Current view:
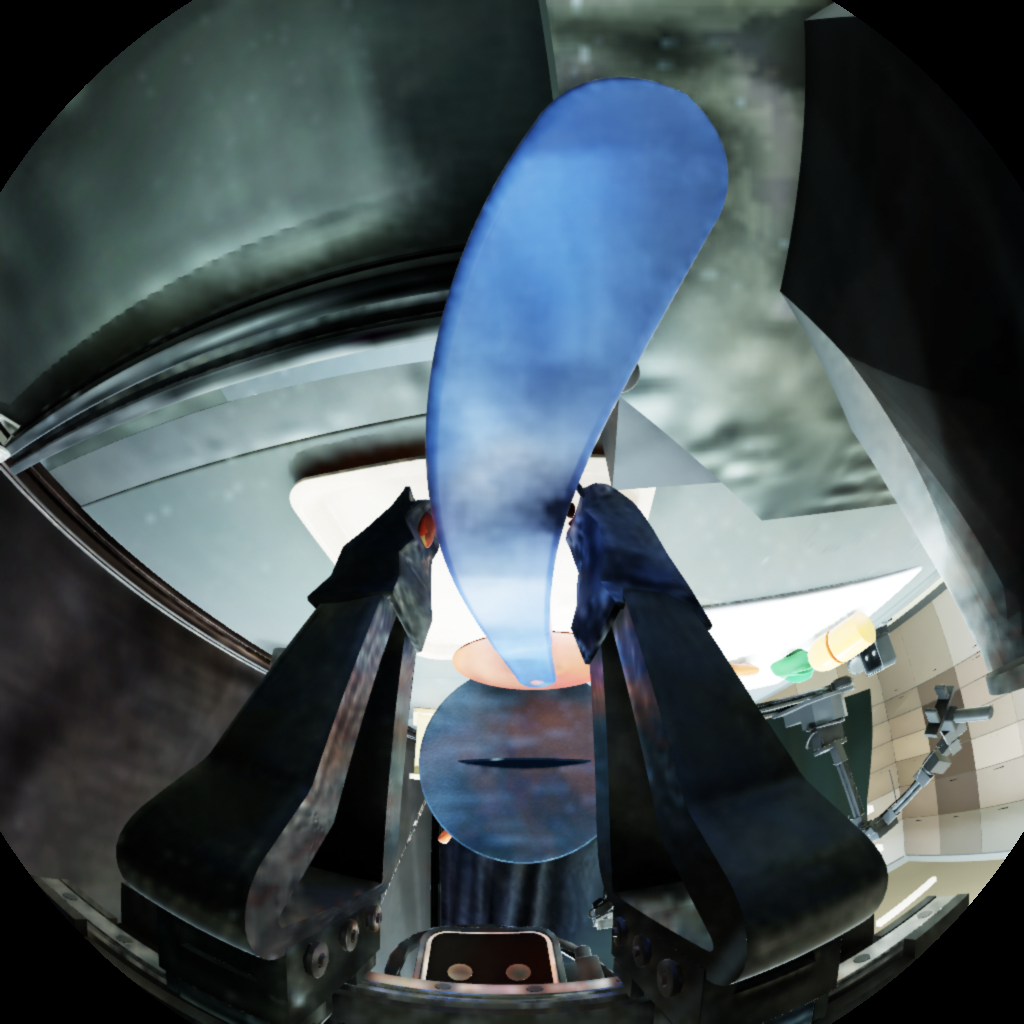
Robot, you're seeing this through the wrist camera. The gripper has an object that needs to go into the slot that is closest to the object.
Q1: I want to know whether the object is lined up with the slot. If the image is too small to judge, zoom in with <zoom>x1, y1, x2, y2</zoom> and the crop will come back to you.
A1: <zoom>210, 180, 840, 810</zoom>
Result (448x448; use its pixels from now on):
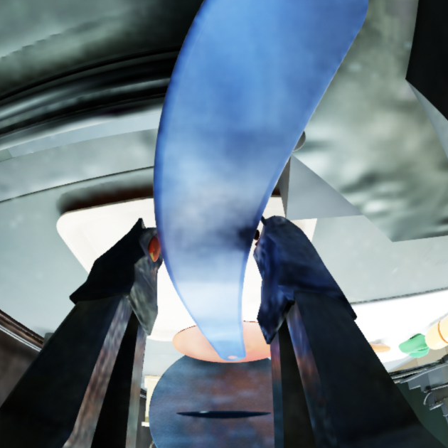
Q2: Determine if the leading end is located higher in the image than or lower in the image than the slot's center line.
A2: Higher
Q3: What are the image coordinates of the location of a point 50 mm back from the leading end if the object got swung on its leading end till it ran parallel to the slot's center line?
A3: (232, 336)
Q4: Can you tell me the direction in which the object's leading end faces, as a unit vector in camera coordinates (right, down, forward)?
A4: [0.03, 0.67, 0.75]
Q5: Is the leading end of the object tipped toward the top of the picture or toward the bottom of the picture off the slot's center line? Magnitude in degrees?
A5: Down, 4°
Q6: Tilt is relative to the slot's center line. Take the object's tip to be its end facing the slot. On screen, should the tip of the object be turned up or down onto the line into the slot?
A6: up
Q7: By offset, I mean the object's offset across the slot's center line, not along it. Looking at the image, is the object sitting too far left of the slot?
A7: No
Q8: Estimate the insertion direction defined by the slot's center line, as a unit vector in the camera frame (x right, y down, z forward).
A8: [0.04, 0.61, 0.79]
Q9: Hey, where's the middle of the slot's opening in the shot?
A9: (223, 414)
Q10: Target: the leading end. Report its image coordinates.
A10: (231, 362)
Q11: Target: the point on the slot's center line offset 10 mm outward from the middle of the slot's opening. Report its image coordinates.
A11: (223, 413)
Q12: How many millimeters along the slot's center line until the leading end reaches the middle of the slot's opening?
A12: Unclear when looking along the axis: about 0 to 15 mm. A look from the side would settle it.
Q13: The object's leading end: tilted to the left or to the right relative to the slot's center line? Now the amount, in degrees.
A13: Left, 1°
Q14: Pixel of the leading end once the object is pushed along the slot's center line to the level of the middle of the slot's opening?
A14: (231, 362)
